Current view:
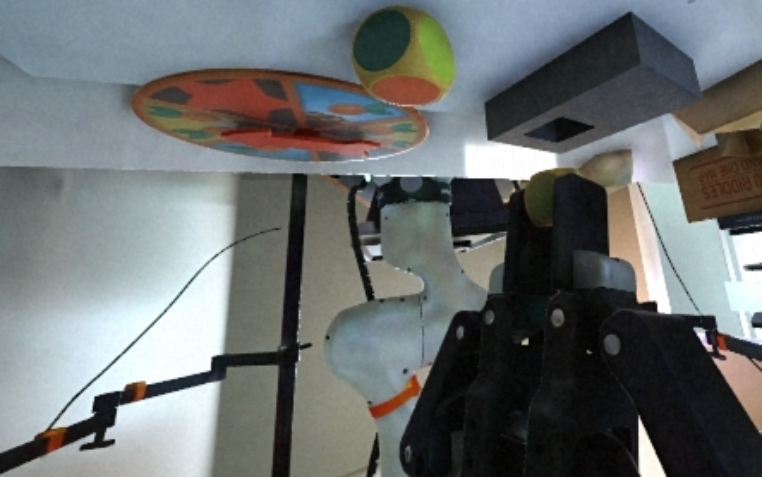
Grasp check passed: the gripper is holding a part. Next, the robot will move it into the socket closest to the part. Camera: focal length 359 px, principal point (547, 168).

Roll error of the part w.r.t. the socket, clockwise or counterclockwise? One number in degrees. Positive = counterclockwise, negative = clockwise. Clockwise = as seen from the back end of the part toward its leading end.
-15.5

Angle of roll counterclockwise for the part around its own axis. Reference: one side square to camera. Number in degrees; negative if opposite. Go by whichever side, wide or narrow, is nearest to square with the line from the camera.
+25.8
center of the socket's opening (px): (559, 131)
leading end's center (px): (555, 174)
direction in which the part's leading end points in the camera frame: [-0.12, -0.96, 0.26]
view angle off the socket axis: 70.1 degrees

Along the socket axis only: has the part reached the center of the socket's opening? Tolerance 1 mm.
no
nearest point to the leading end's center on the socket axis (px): (565, 172)
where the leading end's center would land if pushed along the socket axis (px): (549, 132)
